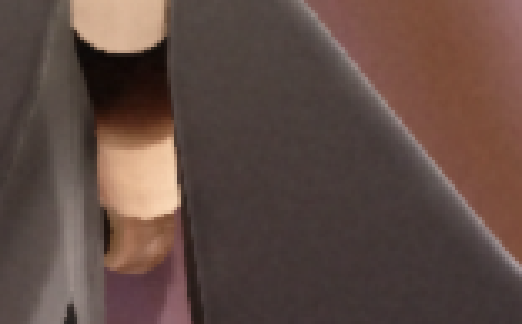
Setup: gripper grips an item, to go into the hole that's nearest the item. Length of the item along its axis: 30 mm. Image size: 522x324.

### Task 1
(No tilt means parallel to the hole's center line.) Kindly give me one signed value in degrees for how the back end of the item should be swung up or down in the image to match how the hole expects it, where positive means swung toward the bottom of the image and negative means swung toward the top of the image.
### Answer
+13°

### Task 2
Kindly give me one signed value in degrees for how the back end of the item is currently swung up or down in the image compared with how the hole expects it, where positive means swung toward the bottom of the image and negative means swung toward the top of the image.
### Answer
-13°

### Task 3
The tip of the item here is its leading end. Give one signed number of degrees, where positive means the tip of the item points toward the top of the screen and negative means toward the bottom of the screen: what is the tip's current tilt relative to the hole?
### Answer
-13

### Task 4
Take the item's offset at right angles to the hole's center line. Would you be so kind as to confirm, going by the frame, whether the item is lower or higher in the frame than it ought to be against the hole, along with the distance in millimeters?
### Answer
Higher, 2.9 mm

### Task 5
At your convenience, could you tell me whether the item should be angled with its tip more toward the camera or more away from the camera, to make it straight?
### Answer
Toward
